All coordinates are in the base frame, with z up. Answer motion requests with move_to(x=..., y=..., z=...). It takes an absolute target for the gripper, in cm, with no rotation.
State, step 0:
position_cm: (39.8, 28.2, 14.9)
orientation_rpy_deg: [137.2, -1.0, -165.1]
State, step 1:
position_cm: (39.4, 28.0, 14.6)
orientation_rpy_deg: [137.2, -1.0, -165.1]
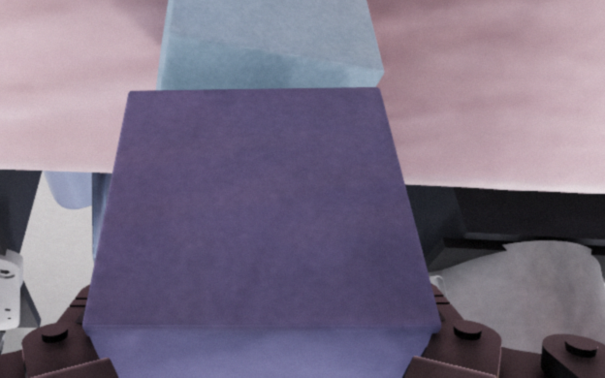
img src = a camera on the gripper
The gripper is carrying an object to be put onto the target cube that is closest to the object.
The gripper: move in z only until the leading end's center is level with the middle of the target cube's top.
move_to(x=39.4, y=28.0, z=12.7)
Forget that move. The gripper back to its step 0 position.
move_to(x=39.8, y=28.2, z=14.9)
